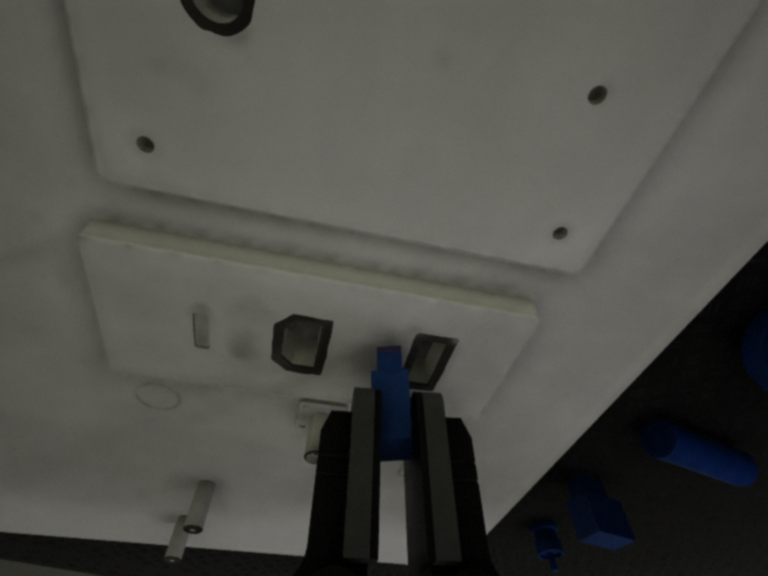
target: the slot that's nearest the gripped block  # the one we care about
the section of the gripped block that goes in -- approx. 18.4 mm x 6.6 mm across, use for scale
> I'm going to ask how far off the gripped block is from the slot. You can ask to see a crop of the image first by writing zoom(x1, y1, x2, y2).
zoom(270, 290, 480, 500)
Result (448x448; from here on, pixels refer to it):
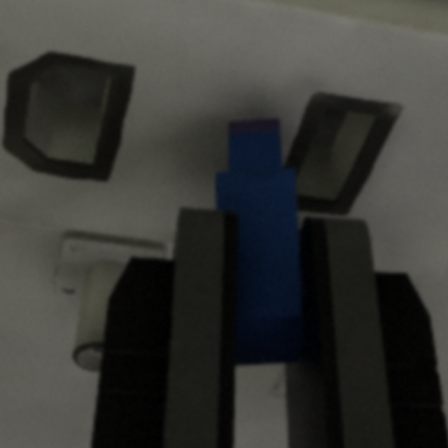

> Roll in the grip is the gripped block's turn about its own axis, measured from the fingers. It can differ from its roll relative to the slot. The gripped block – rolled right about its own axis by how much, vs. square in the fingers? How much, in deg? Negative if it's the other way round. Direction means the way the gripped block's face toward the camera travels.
-11

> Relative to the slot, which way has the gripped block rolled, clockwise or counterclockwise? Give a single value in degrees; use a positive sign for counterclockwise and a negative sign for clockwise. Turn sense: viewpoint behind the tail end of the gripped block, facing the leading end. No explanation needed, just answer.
18

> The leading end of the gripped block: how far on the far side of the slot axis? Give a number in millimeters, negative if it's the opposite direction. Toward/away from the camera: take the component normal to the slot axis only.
-3

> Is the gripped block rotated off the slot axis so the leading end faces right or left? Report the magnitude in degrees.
0 deg
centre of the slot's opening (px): [332, 158]
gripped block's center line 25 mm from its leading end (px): [264, 335]
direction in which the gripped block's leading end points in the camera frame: [-0.01, -0.63, 0.78]
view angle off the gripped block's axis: 49 deg
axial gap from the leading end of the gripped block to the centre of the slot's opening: 3 mm
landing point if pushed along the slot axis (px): [258, 149]
